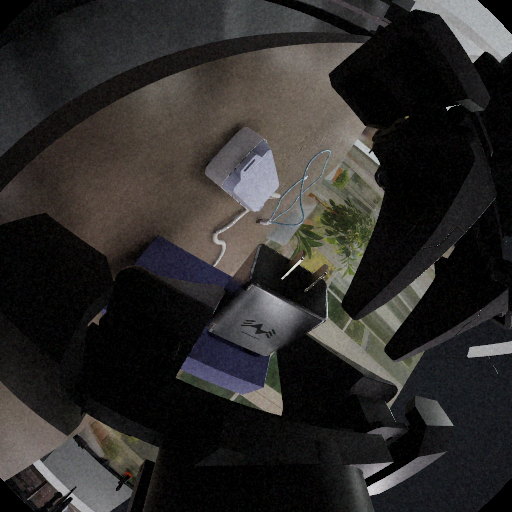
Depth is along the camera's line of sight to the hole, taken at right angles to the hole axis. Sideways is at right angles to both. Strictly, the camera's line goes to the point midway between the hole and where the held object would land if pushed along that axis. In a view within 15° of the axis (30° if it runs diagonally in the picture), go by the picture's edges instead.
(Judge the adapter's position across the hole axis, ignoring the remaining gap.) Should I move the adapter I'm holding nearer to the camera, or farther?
I should move it farther.
